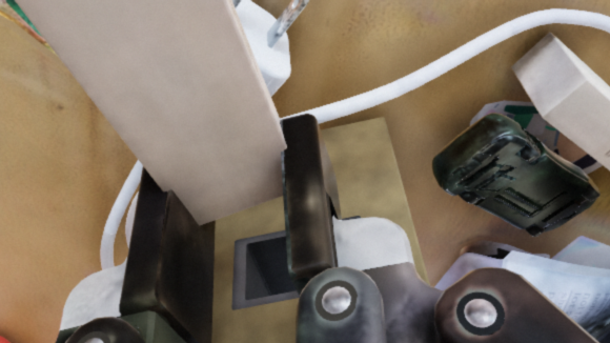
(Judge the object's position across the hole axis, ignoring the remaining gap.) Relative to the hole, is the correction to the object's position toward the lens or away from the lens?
Away from the lens
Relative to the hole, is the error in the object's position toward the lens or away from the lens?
Toward the lens
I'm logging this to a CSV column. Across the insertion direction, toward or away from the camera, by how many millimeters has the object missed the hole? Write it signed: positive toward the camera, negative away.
0.7
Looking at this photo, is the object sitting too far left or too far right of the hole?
It's sitting too far left.
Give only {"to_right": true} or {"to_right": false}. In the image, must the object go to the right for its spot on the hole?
{"to_right": true}
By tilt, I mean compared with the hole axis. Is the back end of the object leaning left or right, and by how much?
Left, 4.1°
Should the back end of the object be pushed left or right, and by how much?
Right, 4.1°
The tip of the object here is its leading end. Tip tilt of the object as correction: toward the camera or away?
As correction, the tip should be tilted 9.4° toward the camera.
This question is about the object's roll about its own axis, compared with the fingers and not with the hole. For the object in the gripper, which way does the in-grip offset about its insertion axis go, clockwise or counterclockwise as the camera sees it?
counterclockwise
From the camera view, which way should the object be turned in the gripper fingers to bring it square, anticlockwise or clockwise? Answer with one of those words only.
clockwise
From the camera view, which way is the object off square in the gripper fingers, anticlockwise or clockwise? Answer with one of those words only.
anticlockwise
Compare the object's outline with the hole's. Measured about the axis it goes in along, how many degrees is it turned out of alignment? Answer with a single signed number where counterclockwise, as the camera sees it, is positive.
+8.8 degrees
